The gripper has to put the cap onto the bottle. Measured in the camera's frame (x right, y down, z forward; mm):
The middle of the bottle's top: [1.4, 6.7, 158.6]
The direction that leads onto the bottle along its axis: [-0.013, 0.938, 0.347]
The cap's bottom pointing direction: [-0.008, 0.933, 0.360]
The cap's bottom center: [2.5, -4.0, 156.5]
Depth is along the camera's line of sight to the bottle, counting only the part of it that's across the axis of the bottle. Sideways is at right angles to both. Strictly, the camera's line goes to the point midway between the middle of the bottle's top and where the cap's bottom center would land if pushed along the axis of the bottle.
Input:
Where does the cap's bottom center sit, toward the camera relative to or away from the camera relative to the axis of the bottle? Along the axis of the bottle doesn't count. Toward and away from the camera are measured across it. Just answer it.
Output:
Away
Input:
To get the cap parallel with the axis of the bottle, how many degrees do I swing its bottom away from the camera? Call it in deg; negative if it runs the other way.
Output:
-1
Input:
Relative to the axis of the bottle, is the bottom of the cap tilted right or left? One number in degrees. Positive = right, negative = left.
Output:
0
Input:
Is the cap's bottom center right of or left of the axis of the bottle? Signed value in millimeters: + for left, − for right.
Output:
-1.0
